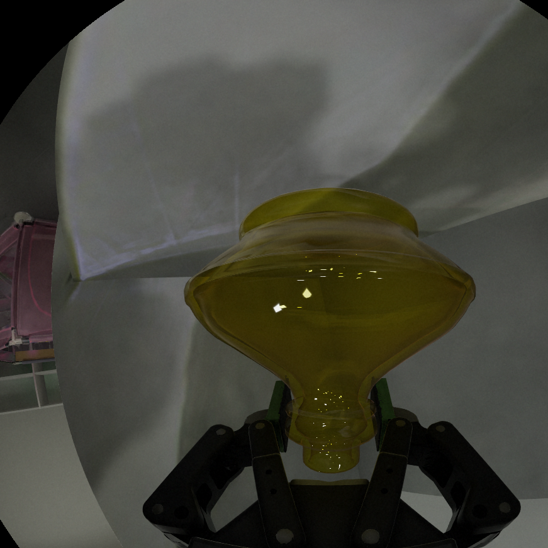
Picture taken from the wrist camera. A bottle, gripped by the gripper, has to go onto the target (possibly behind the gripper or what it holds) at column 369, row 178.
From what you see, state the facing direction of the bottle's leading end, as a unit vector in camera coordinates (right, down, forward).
[-0.01, -1.00, 0.04]

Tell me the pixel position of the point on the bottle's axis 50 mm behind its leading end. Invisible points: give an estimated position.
(330, 319)

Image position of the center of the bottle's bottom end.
(328, 230)

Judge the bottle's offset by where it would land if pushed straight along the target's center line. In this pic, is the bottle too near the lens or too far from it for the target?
Too far

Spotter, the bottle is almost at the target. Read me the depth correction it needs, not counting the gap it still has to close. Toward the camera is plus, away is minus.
+11.1 mm

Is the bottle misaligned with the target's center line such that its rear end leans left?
yes

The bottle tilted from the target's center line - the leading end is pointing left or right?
right

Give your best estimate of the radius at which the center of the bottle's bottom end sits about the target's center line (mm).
31.9 mm
